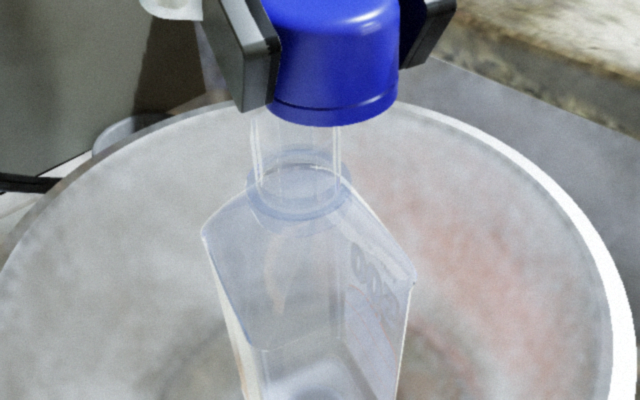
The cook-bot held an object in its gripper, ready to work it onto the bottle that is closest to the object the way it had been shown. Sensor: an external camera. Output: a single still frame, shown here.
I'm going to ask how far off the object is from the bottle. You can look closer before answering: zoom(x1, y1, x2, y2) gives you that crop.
zoom(160, 0, 540, 380)
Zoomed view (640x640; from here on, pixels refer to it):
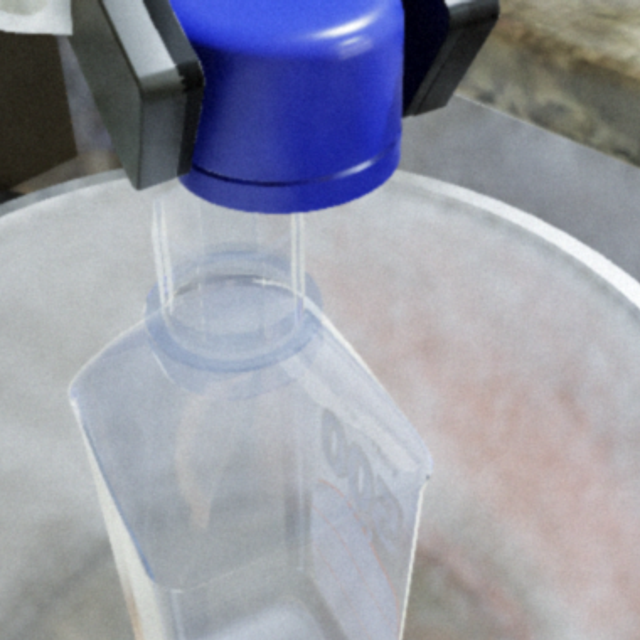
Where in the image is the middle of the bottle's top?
(227, 213)
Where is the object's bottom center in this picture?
(286, 152)
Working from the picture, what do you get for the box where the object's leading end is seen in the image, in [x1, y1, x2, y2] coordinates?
[173, 102, 399, 213]
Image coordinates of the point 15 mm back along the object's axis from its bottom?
(281, 47)
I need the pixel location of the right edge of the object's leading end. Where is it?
(399, 145)
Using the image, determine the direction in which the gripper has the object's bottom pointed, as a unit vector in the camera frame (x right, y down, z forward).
[0.06, 0.76, 0.64]
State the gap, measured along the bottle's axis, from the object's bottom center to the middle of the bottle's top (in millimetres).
18.4
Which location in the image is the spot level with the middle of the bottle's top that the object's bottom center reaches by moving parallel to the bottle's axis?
(287, 257)
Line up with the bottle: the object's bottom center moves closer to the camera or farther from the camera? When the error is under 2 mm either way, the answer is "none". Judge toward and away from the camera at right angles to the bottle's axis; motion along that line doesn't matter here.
Farther
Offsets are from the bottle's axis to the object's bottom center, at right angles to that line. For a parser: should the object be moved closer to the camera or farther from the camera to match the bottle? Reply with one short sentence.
It should be moved farther from the camera.
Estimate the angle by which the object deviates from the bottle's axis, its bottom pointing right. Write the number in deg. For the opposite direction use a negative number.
1
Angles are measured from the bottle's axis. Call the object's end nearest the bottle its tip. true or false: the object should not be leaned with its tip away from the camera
false
